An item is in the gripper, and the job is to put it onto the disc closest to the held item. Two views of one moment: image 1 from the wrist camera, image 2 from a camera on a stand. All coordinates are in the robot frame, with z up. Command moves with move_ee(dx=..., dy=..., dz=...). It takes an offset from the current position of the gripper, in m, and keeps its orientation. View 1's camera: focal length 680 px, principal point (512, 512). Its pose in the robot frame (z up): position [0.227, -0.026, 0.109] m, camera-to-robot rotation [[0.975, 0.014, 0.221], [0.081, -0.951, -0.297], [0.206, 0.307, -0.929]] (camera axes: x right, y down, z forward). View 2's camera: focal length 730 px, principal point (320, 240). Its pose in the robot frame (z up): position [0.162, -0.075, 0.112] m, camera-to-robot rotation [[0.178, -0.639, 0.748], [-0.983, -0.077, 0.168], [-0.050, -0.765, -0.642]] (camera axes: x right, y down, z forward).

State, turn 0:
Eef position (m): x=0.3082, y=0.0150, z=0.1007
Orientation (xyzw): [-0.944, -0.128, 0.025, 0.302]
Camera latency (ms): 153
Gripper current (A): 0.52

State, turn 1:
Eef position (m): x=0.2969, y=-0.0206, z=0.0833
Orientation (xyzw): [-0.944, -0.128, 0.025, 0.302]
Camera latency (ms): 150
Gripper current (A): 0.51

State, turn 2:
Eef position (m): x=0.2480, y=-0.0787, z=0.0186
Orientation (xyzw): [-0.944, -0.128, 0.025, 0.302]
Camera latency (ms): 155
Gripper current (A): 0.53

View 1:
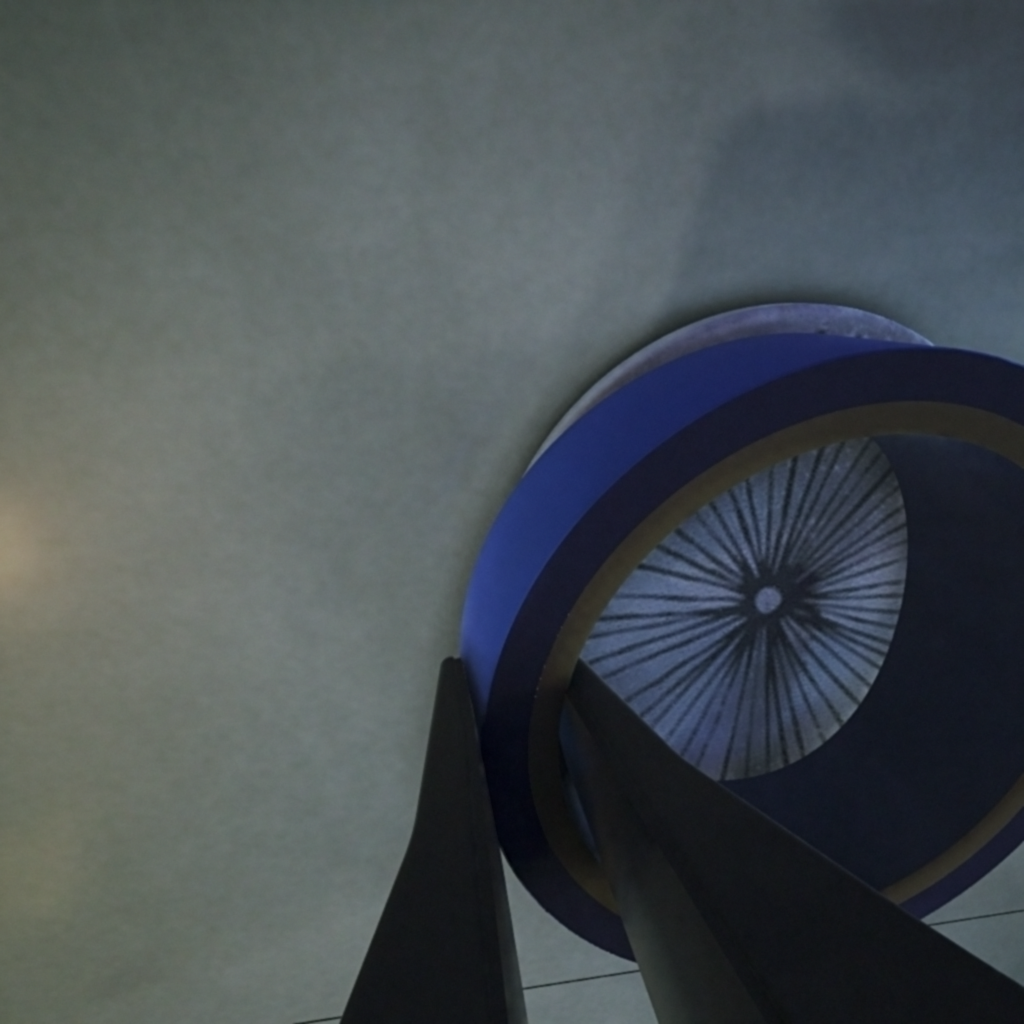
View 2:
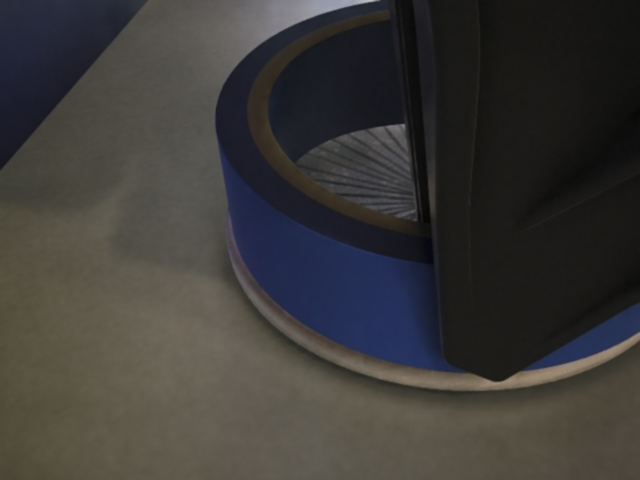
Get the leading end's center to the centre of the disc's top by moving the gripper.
move_ee(dx=0.0092, dy=0.0004, dz=-0.0080)
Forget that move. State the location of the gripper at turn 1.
x=0.2969, y=-0.0206, z=0.0833
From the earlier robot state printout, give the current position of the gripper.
x=0.2480, y=-0.0787, z=0.0186
